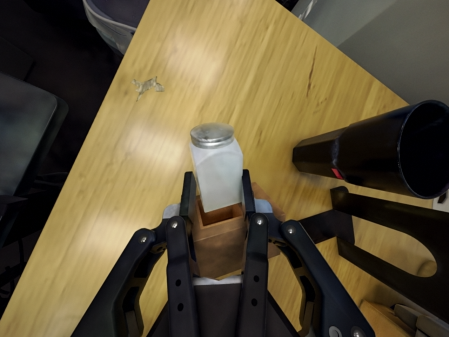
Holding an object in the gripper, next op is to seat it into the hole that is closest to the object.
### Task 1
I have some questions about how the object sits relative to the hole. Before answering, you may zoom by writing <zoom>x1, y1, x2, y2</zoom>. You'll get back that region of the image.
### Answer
<zoom>140, 90, 290, 240</zoom>
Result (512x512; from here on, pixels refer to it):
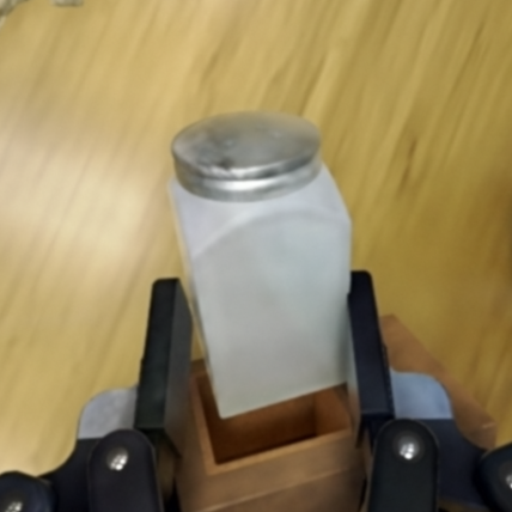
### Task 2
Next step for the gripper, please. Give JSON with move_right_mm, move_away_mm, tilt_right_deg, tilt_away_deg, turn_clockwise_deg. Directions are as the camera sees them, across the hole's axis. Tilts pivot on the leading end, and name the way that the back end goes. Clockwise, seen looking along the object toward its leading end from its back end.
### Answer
{"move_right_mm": -0.9, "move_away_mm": -7.4, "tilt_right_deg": -1, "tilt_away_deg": 9, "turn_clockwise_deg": 1}
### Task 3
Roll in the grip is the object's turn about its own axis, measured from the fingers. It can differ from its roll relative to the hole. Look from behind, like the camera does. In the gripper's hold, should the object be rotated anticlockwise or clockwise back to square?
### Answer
It should be rotated clockwise by 17 degrees.
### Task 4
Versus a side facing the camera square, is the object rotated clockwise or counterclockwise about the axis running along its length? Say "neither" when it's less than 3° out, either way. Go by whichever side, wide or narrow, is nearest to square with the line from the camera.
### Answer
counterclockwise
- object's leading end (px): (267, 356)
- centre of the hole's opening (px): (269, 400)
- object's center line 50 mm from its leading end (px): (252, 200)
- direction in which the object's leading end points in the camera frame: [0.05, 0.81, 0.59]
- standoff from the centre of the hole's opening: 9.2 mm
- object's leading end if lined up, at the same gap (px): (266, 373)
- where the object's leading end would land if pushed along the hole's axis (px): (270, 382)
